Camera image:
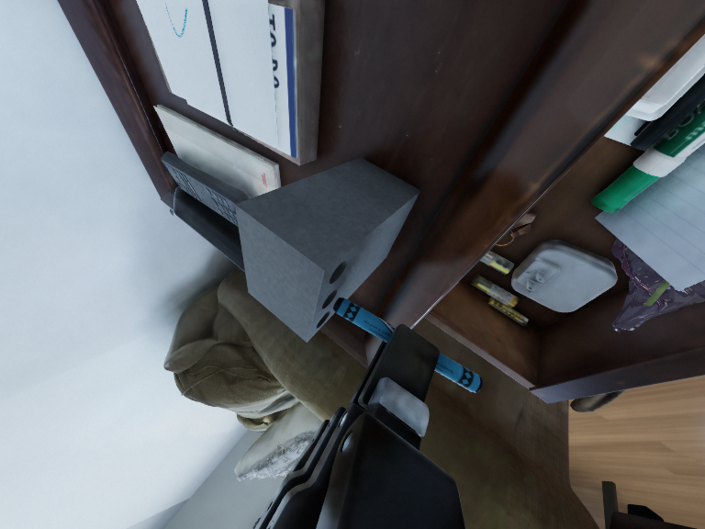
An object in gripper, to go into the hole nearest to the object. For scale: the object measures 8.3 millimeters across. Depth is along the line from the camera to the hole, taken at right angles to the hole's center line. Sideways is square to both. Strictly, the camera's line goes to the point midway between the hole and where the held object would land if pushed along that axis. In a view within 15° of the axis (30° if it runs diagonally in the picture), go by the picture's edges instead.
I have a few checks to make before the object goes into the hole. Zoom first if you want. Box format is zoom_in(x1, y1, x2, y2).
zoom_in(300, 260, 400, 360)
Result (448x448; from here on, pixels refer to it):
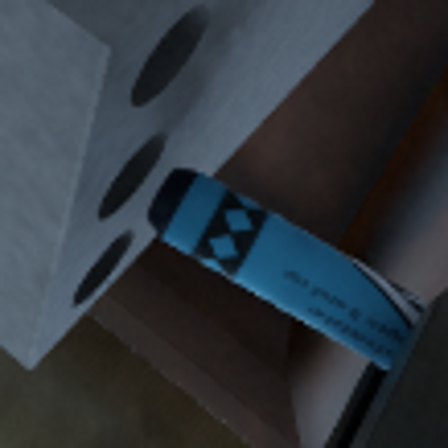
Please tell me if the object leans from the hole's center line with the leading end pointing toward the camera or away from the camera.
Toward
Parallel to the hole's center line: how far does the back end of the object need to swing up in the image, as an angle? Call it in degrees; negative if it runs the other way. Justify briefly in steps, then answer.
Leading end at [156, 190]
20 mm back along its center line: [318, 284]
If it were straight, that would be at [306, 306]
The difference has a component of 24.9 px up in the image
At about 9.64 px/mm, that's 24.9 / 9.64 = 2.6 mm
Its back end leans asin(2.6 / 20) = 7° that way, so its leading end points down in the image
Answer: -7
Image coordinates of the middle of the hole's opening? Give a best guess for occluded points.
[133, 175]
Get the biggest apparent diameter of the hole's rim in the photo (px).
110 px
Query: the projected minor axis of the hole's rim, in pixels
25 px
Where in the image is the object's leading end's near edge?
[155, 189]
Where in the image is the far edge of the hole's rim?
[142, 182]
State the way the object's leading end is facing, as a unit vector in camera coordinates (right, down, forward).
[-0.87, -0.49, 0.06]
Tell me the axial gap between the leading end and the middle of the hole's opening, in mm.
2.5 mm
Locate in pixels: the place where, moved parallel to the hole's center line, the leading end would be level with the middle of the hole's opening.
[138, 176]
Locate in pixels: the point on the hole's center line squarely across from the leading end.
[151, 190]
